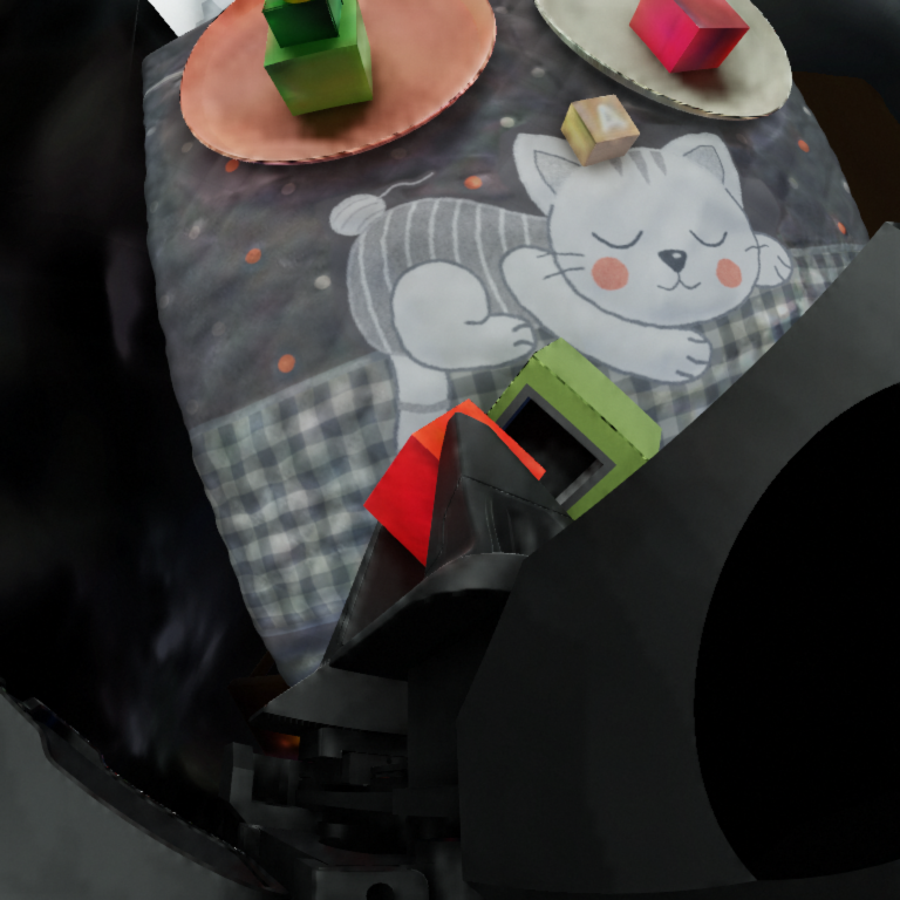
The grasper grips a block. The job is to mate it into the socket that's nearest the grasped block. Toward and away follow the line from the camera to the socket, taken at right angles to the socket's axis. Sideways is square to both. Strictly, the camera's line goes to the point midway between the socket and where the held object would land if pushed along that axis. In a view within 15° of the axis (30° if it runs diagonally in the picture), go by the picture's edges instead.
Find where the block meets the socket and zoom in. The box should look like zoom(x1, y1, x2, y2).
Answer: zoom(320, 260, 640, 580)
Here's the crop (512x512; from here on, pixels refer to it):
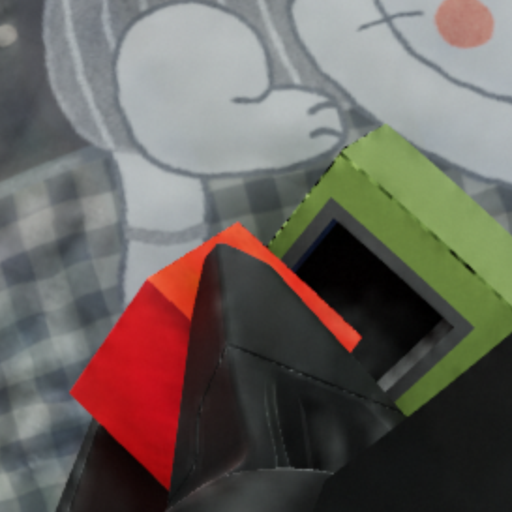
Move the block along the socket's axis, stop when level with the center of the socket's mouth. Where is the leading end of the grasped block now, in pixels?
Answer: (296,289)
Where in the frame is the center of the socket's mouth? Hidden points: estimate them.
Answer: (346,324)
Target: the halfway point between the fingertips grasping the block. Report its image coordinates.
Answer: (186,327)
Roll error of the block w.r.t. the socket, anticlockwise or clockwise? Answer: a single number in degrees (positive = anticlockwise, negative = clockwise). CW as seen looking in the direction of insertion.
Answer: -1
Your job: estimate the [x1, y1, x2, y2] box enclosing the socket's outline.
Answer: [247, 217, 454, 419]
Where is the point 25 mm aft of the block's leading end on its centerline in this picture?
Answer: (187,392)
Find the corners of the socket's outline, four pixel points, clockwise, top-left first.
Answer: (333,217), (454,327), (355,419), (247,321)
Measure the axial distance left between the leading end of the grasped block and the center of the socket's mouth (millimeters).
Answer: 21.4 mm
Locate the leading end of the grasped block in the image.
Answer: (254,330)
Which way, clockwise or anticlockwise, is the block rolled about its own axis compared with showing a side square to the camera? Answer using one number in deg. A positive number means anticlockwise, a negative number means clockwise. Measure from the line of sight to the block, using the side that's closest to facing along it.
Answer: 4
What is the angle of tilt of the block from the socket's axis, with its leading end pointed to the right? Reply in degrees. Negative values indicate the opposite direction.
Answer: 1
